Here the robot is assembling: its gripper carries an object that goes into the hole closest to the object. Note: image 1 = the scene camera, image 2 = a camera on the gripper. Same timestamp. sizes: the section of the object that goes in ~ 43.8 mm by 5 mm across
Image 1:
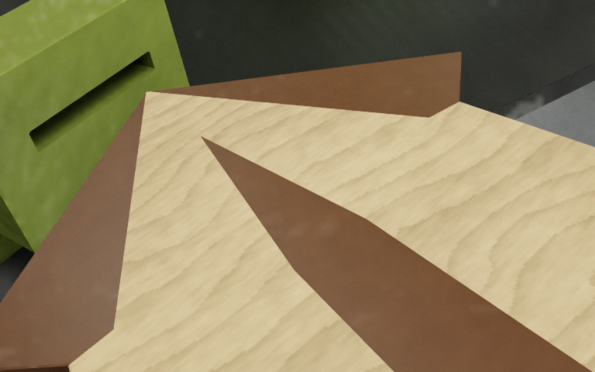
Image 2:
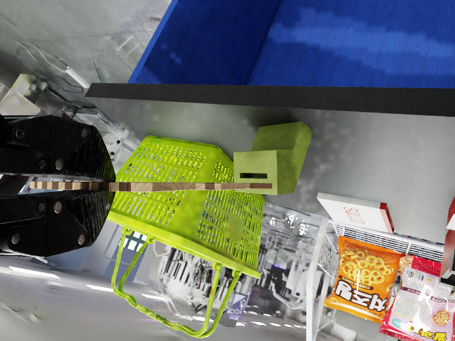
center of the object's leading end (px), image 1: (149, 99)
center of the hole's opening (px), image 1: (96, 98)
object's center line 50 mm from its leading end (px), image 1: (268, 199)
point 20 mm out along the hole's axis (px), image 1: (144, 115)
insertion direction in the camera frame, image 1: [-0.81, -0.29, 0.52]
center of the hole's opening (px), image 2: (252, 175)
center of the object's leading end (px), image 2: (237, 185)
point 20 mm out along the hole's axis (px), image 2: (240, 176)
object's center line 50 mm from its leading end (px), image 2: (211, 185)
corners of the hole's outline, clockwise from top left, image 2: (239, 172), (267, 173), (267, 179), (239, 178)
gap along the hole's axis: 28 mm
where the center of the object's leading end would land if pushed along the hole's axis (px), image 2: (254, 183)
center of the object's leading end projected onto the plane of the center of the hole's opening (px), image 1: (78, 76)
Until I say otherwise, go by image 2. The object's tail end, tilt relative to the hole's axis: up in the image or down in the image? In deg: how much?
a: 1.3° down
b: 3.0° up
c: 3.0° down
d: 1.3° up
b
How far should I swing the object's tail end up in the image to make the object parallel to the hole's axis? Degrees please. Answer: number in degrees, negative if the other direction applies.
-3.0
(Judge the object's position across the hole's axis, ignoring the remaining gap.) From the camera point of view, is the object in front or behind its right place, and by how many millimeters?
In front, 2 mm
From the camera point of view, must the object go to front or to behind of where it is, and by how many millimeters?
To behind, 2 mm
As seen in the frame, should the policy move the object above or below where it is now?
Above
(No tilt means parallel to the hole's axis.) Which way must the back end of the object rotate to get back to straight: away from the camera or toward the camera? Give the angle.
Away from the camera, 15.7°
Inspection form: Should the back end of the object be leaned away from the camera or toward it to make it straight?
The back end should be leaned 15.7° away from the camera.
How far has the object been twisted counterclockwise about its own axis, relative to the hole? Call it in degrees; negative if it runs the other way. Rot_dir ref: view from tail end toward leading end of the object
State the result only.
+1.1
